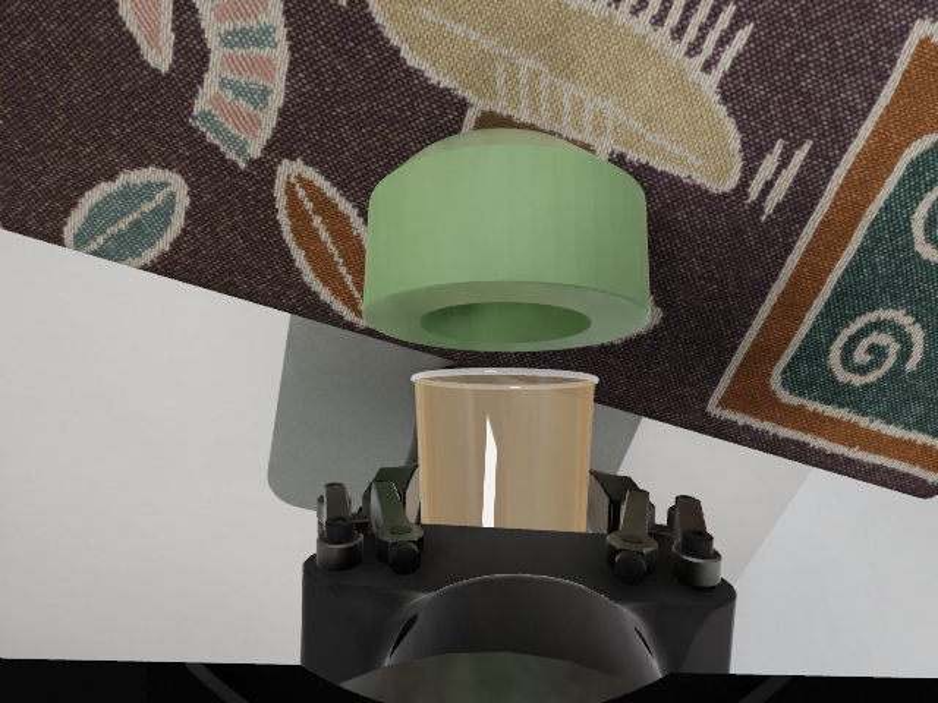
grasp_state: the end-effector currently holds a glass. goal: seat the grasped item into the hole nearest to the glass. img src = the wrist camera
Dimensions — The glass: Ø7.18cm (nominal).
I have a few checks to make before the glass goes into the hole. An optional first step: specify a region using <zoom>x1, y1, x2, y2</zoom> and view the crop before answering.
<zoom>210, 250, 640, 680</zoom>
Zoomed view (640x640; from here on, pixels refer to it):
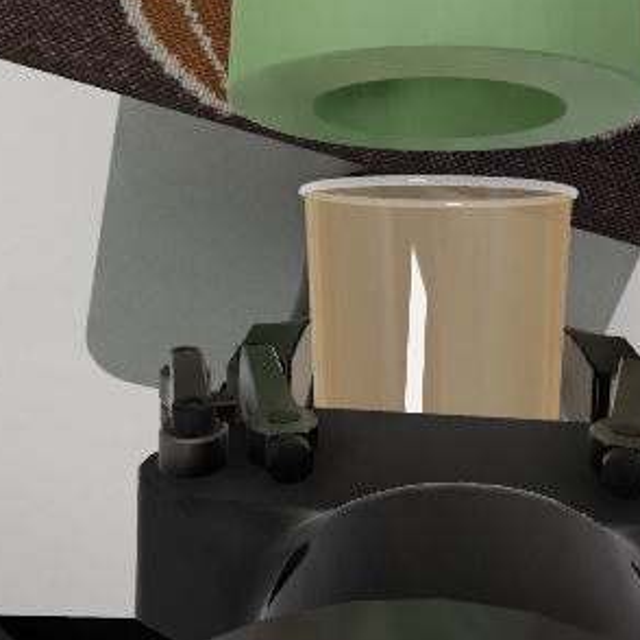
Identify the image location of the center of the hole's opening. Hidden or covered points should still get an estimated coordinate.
(437, 112)
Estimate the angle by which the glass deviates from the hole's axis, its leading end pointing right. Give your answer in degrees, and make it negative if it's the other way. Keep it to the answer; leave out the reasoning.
0
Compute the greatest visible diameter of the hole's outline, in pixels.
257
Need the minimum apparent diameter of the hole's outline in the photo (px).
61
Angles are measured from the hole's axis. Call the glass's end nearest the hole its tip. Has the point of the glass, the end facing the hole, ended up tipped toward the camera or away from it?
Toward the camera
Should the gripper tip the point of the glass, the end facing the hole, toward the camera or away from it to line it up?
Away from it
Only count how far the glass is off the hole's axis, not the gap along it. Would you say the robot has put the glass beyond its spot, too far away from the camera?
No
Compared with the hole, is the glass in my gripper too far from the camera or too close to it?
It's too close to the camera.
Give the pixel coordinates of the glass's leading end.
(437, 189)
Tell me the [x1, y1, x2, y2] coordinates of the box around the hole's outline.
[311, 76, 567, 138]
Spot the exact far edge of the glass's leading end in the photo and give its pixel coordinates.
(437, 200)
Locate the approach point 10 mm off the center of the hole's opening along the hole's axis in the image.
(437, 145)
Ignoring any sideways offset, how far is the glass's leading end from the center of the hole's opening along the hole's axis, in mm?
26 mm
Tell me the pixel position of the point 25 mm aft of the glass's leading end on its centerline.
(436, 286)
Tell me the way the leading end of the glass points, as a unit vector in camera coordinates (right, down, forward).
[0.02, -0.99, 0.14]
